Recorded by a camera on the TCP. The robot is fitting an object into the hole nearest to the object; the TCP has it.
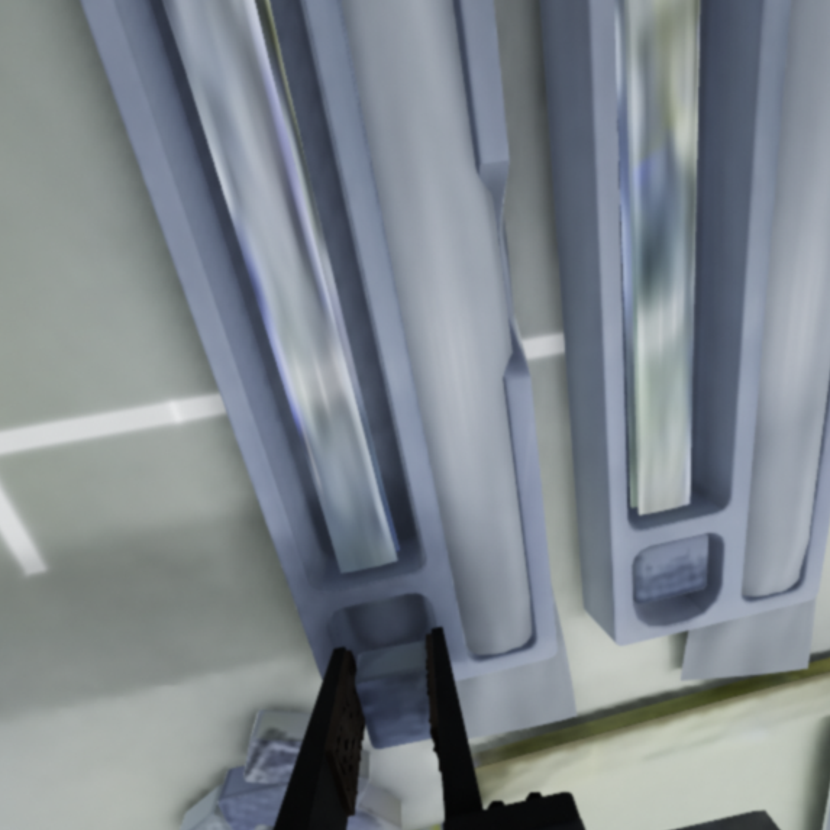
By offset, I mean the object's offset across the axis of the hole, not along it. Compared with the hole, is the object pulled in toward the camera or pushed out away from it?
Pushed out

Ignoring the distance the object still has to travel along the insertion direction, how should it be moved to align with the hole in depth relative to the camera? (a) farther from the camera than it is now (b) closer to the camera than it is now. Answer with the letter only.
b

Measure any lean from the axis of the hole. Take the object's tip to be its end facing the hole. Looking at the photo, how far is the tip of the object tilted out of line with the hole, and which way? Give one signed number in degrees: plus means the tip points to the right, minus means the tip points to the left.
3°

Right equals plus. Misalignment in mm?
5.1 mm

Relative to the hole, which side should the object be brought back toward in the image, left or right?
Left

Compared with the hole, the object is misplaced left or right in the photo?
Right
